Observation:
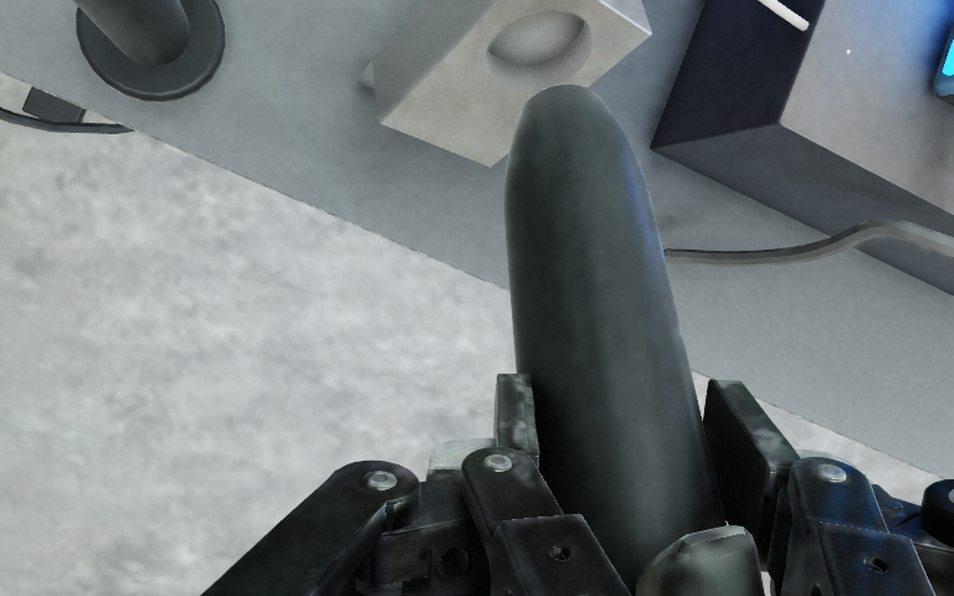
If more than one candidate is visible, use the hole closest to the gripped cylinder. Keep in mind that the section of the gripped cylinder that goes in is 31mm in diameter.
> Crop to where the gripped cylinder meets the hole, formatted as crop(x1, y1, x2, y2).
crop(330, 0, 870, 540)
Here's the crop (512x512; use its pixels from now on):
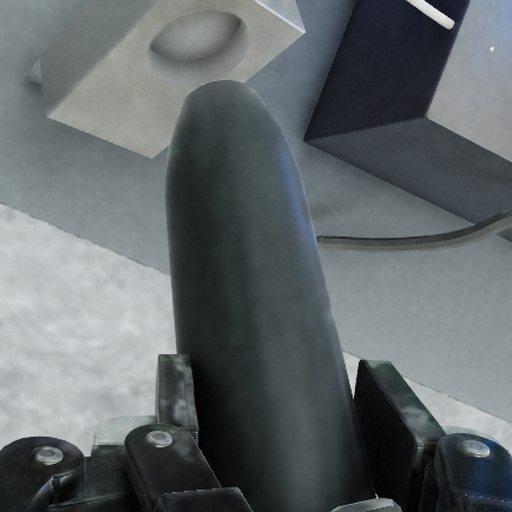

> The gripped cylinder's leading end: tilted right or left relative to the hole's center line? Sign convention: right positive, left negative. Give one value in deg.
3

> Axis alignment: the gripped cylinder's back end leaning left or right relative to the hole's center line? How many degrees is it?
left, 3°

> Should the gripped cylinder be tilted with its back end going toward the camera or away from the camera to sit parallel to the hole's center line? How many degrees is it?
away, 8°

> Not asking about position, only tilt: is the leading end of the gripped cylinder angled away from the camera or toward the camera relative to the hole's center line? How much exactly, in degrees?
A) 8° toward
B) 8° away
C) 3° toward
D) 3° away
B
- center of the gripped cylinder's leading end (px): (219, 108)
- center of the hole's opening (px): (198, 49)
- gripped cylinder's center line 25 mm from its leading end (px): (228, 168)
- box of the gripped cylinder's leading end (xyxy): [179, 76, 259, 137]
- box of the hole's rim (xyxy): [147, 8, 249, 85]
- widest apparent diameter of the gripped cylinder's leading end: 82 px
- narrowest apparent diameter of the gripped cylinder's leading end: 60 px
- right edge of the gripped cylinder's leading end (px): (259, 99)
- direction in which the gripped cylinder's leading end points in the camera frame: [-0.05, -0.83, 0.56]
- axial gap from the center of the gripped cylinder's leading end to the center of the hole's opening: 25 mm
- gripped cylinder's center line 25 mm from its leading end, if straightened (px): (235, 174)
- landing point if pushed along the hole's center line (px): (204, 47)
